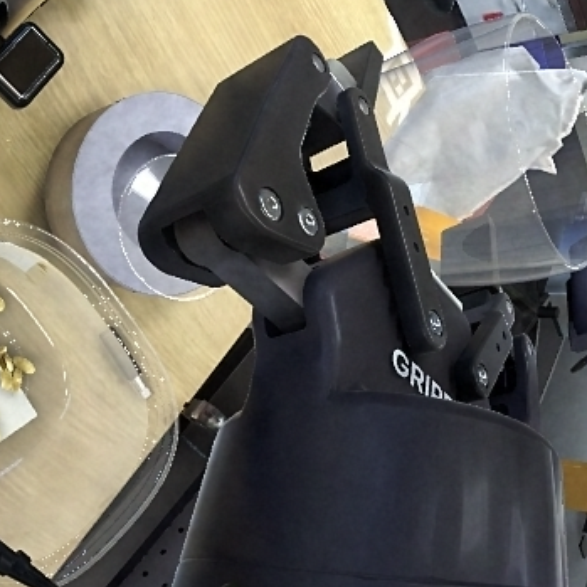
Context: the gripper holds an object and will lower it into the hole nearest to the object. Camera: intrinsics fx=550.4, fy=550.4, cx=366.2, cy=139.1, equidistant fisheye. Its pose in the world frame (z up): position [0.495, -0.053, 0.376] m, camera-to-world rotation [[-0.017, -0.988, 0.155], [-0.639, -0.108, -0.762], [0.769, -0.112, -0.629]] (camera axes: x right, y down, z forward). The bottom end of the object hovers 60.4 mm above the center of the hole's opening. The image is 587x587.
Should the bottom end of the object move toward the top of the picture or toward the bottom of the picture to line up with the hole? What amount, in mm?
Up, 20 mm

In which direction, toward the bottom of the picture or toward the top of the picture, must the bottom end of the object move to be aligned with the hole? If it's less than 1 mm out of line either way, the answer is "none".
Up

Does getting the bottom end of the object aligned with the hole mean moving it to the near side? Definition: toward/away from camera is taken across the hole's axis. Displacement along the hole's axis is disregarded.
No

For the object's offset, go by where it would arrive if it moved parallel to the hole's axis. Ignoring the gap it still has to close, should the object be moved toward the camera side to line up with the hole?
No

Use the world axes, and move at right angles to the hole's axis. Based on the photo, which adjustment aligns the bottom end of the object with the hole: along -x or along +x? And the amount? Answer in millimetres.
+x, 21 mm

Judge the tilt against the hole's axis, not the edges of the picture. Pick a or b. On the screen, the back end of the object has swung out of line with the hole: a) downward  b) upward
b

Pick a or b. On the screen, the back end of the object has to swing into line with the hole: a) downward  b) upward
a

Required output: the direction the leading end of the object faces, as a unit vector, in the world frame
[-0.11, 0.02, -0.99]

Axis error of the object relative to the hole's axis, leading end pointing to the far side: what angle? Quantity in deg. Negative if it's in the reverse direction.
-1

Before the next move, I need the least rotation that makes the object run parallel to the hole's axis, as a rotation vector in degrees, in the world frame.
[-1, -7, 0]
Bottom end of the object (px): (183, 227)
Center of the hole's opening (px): (168, 193)
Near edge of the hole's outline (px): (111, 193)
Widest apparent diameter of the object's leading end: 149 px
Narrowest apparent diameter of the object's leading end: 122 px
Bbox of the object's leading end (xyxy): [116, 154, 241, 301]
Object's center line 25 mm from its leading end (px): (209, 222)
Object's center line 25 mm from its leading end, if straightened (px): (208, 227)
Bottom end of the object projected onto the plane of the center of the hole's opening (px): (134, 225)
